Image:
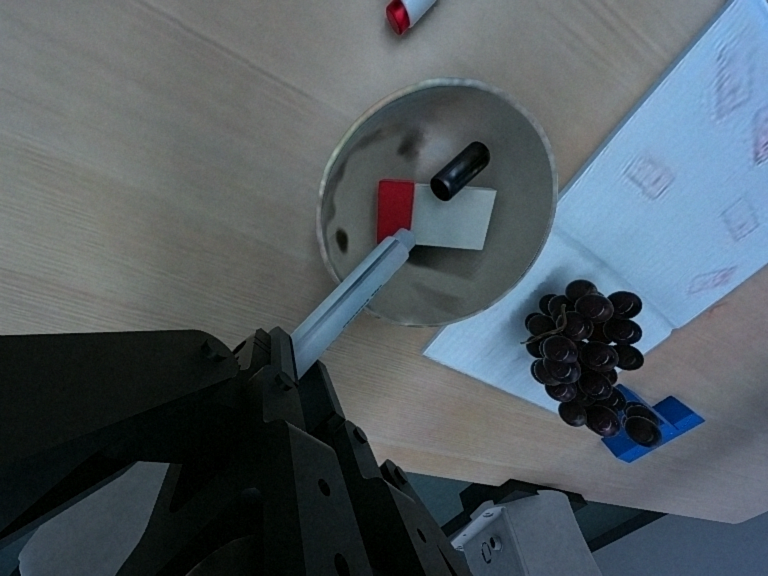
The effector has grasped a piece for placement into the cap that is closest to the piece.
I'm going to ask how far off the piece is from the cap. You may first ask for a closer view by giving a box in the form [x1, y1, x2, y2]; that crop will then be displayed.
[310, 140, 470, 300]
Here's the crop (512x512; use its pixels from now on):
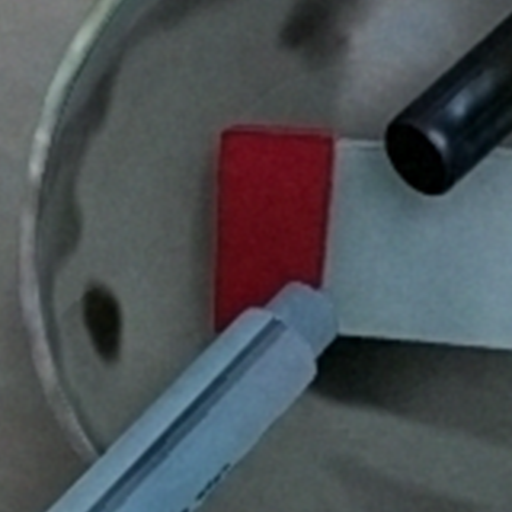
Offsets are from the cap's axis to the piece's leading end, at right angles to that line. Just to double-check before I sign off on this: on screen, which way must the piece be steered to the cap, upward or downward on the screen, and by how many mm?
Upward, 6.2 mm
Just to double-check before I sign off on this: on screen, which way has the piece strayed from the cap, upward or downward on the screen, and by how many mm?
Downward, 6.2 mm
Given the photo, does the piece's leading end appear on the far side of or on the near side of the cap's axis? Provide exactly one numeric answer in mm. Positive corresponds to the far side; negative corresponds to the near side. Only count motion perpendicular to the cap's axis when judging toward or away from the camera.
1.0
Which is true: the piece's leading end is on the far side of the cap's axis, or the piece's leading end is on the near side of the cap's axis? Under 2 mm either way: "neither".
neither
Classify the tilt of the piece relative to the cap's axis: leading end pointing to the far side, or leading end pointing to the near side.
Far side
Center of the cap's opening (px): [415, 160]
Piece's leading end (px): [330, 290]
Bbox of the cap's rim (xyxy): [386, 125, 445, 193]
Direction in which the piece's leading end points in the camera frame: [0.63, -0.71, 0.32]
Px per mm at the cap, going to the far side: 3.4
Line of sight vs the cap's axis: 59°
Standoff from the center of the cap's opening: 25.0 mm
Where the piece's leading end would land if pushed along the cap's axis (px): [436, 192]
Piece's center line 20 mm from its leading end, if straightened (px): [240, 373]
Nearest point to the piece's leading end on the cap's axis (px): [306, 259]
